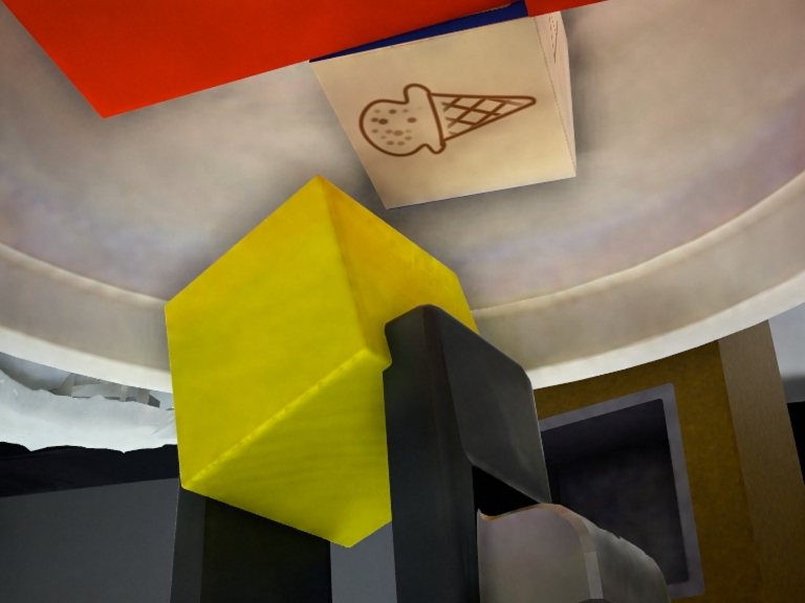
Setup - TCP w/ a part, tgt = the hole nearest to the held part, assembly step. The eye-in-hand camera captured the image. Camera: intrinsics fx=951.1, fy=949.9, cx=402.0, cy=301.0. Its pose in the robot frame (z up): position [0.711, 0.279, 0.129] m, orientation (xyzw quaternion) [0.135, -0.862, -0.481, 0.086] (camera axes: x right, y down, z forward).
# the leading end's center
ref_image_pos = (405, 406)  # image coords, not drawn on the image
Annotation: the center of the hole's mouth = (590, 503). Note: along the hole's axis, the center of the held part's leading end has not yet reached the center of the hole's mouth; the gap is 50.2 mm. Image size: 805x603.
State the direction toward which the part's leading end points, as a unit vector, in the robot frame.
[-0.84, 0.54, 0.01]

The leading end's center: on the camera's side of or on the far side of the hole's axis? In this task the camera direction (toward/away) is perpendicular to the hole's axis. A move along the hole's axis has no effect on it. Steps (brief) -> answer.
Leading end at (405, 406), hole at (590, 503)
Gap along the axis ≈ 50.2 mm
Pushed straight in, it lands at (581, 497)
Its miss has a component of 10.9 px away from the camera
Scale that way ≈ 4.92 px/mm
Offset = 10.9 / 4.92 = 2.2 mm
So: far side

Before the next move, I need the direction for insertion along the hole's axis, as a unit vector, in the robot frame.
[-0.84, 0.54, 0.00]

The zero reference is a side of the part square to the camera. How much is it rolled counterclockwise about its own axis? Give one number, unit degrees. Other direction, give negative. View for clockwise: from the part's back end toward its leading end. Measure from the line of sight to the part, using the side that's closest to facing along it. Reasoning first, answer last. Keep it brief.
Across its leading end, its midline runs from (329, 460) to (486, 349)
Square to the camera, that would run from (355, 501) to (453, 314)
So it's rolled about 36° clockwise
So: -36

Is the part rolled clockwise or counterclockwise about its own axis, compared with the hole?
counterclockwise

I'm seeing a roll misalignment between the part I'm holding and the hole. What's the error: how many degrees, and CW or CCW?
18° CCW

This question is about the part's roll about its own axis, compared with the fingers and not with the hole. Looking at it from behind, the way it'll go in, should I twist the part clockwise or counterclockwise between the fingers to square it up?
clockwise

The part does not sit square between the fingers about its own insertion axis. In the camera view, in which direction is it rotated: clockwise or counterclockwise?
Counterclockwise

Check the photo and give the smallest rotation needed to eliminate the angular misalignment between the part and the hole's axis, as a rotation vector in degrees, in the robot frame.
[0, -1, 0]

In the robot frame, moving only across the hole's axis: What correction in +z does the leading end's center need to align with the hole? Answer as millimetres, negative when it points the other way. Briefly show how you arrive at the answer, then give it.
Move down in the image ≈ 0.2 mm, along [0.33, 0.51, 0.80]
Move away from the camera ≈ -2.2 mm, along [0.43, 0.67, -0.60]
z: 0.2 × 0.8 + -2.2 × -0.6 = 1.5 mm
So: 1.5

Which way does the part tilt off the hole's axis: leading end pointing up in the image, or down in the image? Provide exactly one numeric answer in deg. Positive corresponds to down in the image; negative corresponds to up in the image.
1
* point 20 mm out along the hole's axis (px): (529, 472)
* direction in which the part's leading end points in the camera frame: [0.63, 0.41, 0.67]
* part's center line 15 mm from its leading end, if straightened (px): (334, 370)
